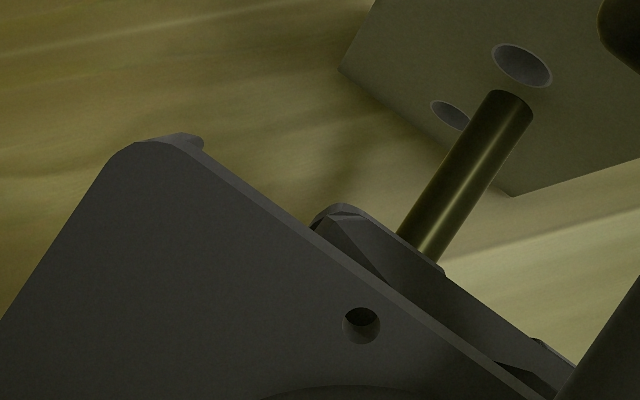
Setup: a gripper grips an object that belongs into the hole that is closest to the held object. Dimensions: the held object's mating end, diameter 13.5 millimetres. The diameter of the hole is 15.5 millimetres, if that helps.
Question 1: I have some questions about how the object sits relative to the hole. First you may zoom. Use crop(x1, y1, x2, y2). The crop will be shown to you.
crop(350, 30, 630, 310)
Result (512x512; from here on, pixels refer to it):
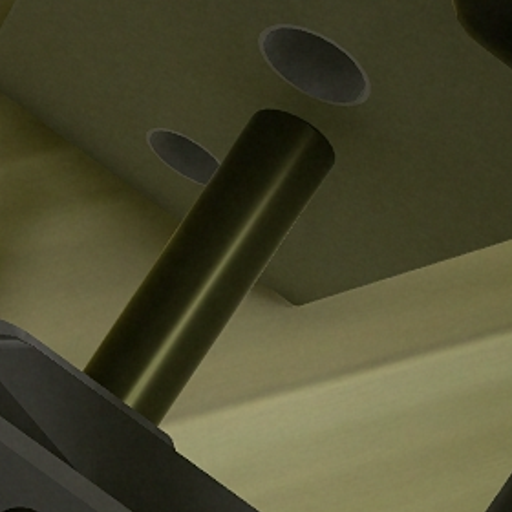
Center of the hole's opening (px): (313, 65)
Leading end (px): (295, 136)
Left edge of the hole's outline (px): (264, 36)
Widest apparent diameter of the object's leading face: 95 px
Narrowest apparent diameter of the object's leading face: 43 px
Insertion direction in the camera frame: [0.57, -0.80, 0.19]
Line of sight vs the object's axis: 63°
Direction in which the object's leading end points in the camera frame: [0.56, -0.80, 0.21]
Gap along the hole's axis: 6.3 mm
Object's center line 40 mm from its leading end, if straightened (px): (145, 362)
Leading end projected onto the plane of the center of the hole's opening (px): (317, 102)
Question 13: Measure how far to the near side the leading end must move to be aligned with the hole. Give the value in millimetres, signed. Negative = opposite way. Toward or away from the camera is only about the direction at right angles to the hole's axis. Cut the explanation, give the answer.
8.6
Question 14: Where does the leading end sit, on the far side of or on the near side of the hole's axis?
Far side
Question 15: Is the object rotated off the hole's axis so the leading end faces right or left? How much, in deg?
Left, 1°
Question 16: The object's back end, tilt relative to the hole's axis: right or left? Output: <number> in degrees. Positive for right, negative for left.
1
